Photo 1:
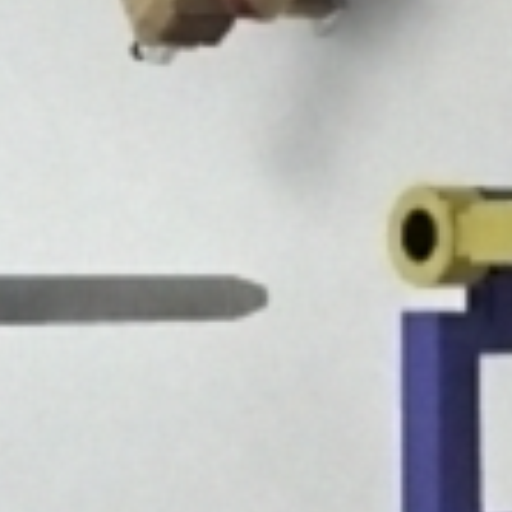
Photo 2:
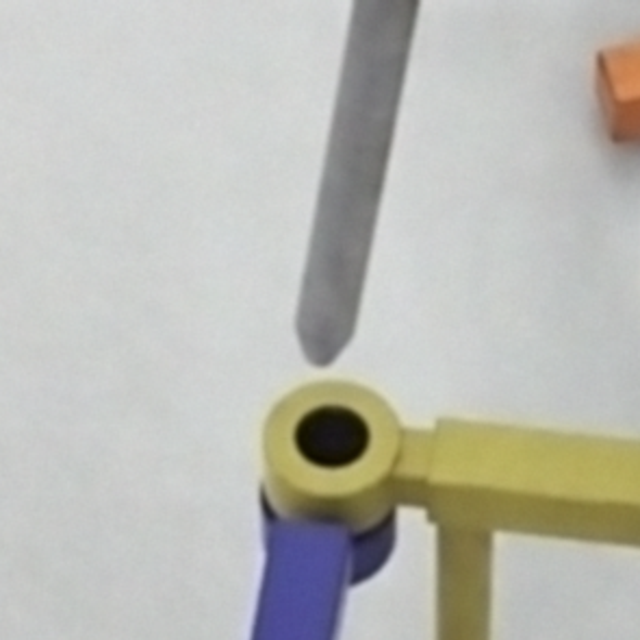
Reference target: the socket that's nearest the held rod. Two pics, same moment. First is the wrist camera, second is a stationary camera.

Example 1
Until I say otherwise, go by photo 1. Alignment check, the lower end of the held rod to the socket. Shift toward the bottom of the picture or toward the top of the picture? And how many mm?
8.2 mm up
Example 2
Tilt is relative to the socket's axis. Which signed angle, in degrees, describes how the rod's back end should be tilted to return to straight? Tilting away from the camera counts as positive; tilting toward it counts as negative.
+6°
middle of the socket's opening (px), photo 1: [418, 235]
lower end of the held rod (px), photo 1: [259, 297]
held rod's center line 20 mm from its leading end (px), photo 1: [141, 298]
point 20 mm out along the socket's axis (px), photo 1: [302, 234]
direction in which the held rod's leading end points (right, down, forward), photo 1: [0.80, 0.03, 0.60]
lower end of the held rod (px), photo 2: [319, 352]
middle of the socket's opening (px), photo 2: [332, 436]
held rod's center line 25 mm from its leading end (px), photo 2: [347, 208]
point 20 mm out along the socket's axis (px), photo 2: [330, 324]
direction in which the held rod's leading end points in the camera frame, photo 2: [-0.13, 0.51, 0.85]
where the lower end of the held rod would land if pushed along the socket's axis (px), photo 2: [321, 505]
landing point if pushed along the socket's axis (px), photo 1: [420, 296]
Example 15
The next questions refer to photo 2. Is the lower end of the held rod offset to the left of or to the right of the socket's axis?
left
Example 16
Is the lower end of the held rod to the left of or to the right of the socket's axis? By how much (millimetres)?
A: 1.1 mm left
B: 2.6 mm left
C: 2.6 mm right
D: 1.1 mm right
A
